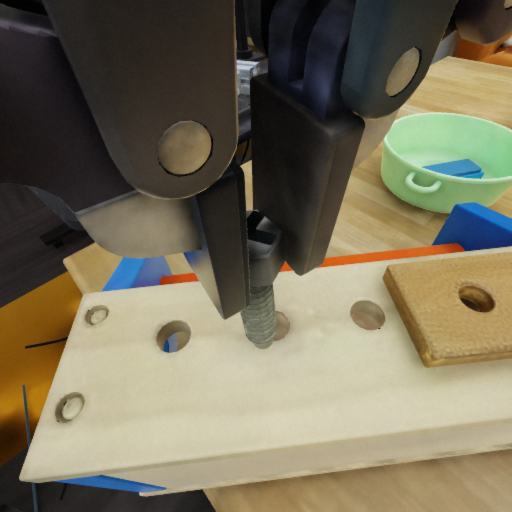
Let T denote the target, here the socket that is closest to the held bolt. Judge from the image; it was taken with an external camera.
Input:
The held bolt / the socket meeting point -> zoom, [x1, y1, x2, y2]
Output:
[150, 270, 360, 480]
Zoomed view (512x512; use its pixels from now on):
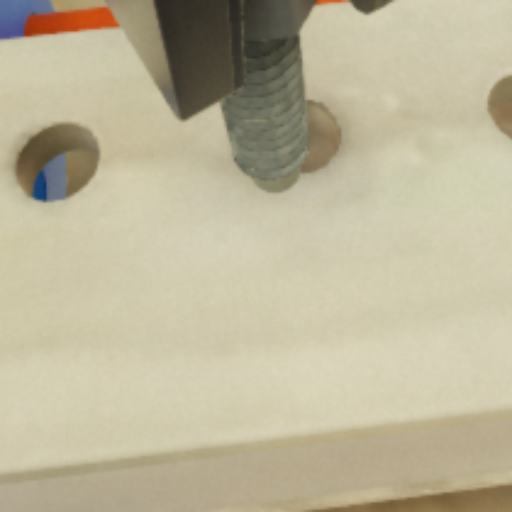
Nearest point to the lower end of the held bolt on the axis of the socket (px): [296, 100]
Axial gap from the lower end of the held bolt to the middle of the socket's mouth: 11 mm

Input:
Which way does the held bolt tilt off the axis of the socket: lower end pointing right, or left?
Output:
Right

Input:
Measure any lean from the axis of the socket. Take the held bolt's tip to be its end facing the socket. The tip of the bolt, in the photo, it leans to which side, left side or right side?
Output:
right

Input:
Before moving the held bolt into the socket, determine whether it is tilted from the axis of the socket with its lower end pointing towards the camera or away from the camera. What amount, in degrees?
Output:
Towards, 4°

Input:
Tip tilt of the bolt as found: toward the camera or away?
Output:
As found, the tip is tilted 4° toward the camera.
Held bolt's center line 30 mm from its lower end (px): [253, 45]
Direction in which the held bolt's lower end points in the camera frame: [0.10, 0.70, 0.71]
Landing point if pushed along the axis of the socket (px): [277, 201]
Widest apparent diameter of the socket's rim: 83 px
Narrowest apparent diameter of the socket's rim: 75 px

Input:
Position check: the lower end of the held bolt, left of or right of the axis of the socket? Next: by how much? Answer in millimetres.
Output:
Left, 4 mm
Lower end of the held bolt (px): [275, 171]
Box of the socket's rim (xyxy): [256, 97, 338, 172]
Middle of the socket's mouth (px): [297, 133]

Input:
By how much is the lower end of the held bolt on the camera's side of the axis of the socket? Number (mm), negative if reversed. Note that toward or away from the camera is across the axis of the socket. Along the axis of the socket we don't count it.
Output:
12
